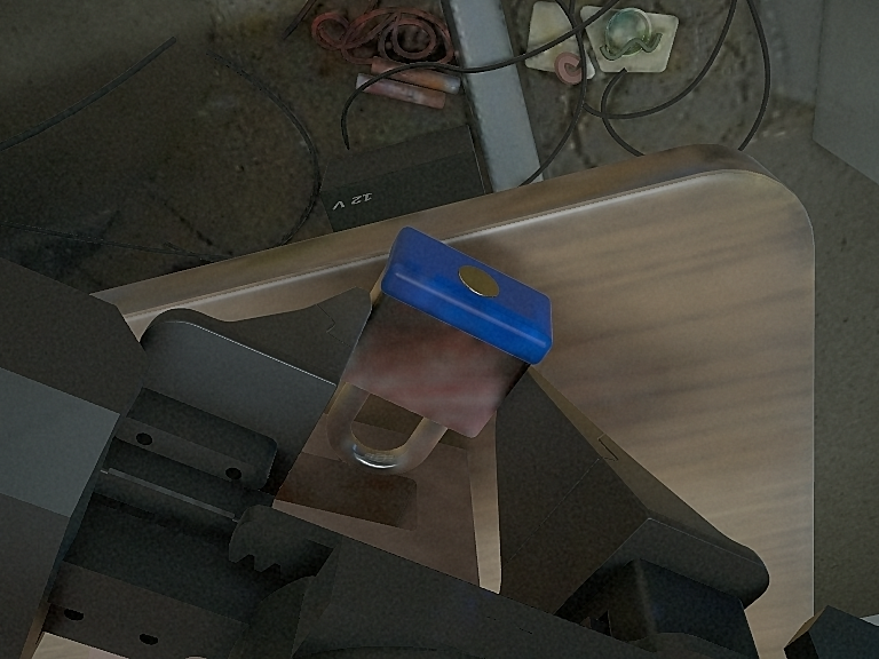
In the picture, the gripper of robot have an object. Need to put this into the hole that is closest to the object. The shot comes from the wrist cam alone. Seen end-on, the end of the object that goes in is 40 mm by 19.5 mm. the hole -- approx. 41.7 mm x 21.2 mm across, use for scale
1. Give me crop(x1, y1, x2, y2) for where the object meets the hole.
crop(110, 140, 620, 650)
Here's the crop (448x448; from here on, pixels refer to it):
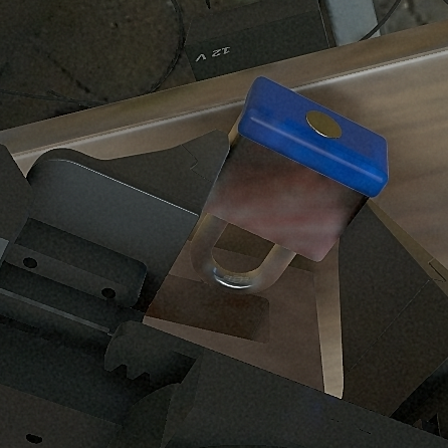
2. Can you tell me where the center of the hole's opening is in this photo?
(207, 306)
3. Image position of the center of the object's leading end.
(217, 286)
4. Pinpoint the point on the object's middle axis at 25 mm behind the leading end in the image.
(250, 235)
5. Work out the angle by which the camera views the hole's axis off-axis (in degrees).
49 degrees
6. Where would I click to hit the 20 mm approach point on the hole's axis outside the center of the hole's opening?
(225, 258)
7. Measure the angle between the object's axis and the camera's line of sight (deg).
46 degrees
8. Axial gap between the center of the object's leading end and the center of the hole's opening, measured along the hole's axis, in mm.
4.9 mm
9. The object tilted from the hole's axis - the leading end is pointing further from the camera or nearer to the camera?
further
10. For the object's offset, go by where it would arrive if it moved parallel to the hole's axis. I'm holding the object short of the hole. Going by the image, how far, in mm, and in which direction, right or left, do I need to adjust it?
0.7 mm, left
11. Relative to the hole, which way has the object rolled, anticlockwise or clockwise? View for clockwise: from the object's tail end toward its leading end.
clockwise
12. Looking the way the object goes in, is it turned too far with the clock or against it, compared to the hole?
With it
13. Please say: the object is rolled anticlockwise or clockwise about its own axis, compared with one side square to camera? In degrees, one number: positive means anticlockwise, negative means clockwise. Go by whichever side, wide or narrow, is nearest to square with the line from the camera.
14
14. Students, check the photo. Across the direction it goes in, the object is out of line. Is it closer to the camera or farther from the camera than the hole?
Farther
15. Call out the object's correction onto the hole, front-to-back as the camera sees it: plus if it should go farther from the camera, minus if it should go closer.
-4.9 mm
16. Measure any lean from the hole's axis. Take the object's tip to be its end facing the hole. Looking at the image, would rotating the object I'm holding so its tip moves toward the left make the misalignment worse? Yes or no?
Yes
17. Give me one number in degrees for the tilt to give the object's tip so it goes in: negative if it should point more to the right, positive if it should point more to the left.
-9°
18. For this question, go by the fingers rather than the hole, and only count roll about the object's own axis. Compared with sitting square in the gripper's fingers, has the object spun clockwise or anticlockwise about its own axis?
clockwise
